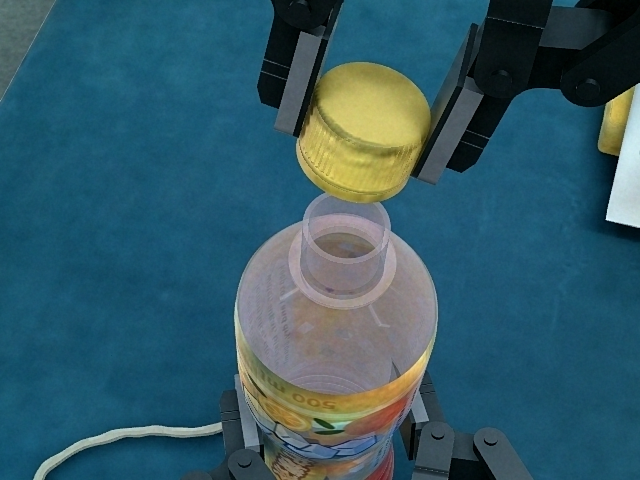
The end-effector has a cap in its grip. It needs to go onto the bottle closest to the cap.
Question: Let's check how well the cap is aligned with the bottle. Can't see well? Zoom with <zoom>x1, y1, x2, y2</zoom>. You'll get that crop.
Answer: <zoom>220, 40, 500, 320</zoom>
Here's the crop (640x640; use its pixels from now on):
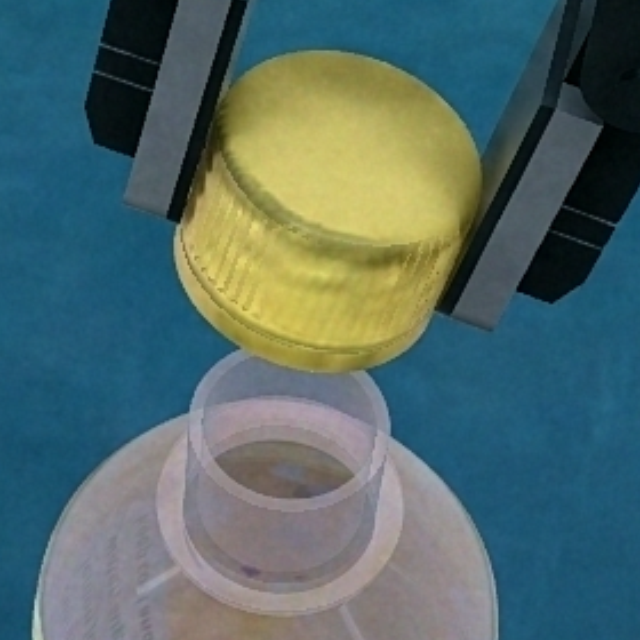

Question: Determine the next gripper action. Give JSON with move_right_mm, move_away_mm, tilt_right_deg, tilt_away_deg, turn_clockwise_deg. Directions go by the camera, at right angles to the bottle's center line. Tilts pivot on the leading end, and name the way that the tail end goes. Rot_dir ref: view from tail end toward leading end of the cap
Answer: {"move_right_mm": 0.6, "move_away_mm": -0.2, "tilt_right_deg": -9, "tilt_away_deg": -7, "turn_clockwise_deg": 0}

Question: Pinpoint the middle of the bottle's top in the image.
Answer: (289, 423)

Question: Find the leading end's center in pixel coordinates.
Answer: (306, 265)

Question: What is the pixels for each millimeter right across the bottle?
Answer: 8.0

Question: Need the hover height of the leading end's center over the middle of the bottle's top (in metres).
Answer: 0.0337

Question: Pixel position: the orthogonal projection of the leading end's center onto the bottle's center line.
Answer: (311, 267)

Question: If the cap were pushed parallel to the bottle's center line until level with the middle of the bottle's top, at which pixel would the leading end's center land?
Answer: (285, 421)

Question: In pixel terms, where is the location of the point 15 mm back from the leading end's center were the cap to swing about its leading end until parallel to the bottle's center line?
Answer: (317, 185)
